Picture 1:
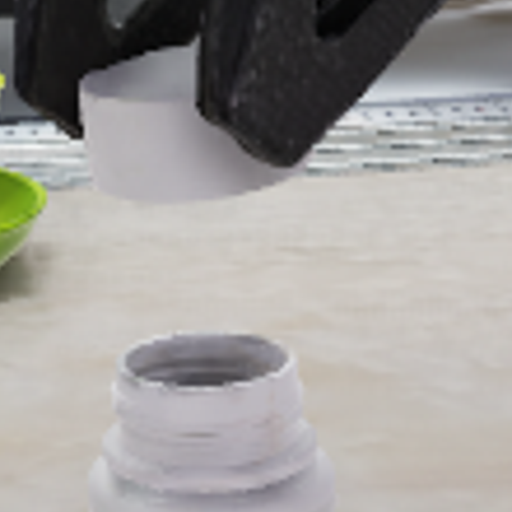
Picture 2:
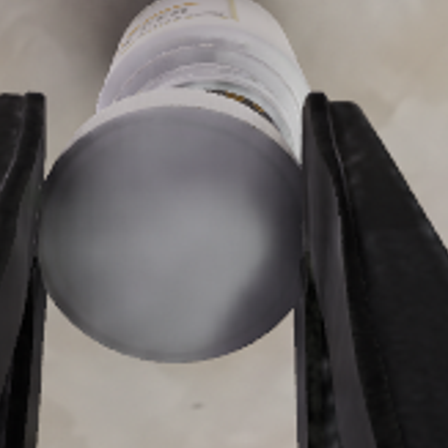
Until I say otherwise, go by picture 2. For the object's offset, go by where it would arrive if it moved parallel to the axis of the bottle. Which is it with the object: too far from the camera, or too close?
Too close to the camera, 3.5 mm.

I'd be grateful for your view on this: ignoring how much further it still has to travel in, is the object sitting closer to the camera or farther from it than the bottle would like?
closer

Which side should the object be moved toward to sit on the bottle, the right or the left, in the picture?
right

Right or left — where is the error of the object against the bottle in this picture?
Left

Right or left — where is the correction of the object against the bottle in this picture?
Right

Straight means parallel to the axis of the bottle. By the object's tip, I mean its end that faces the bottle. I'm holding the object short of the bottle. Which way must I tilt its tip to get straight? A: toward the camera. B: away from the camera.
A

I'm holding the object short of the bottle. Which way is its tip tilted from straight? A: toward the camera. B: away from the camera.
B

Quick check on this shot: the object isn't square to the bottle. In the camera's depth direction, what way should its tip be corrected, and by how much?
Toward the camera, 7.2°
